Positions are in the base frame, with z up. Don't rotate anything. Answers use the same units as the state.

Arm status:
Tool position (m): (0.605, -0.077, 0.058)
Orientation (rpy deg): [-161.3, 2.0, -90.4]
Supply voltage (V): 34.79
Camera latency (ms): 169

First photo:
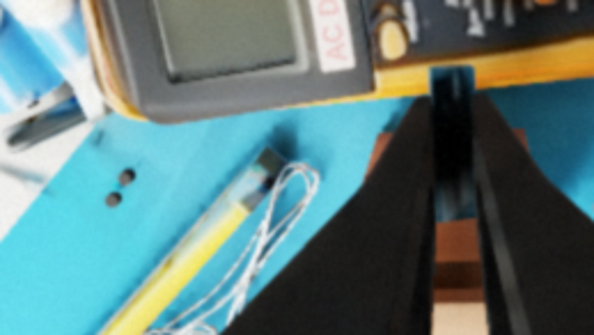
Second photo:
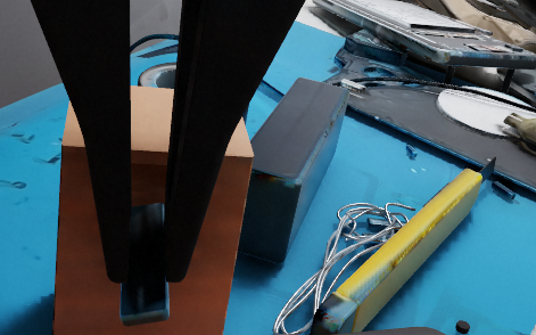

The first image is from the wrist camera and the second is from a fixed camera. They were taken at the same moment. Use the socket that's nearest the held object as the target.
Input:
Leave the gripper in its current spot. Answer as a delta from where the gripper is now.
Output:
(0.000, 0.000, 0.000)
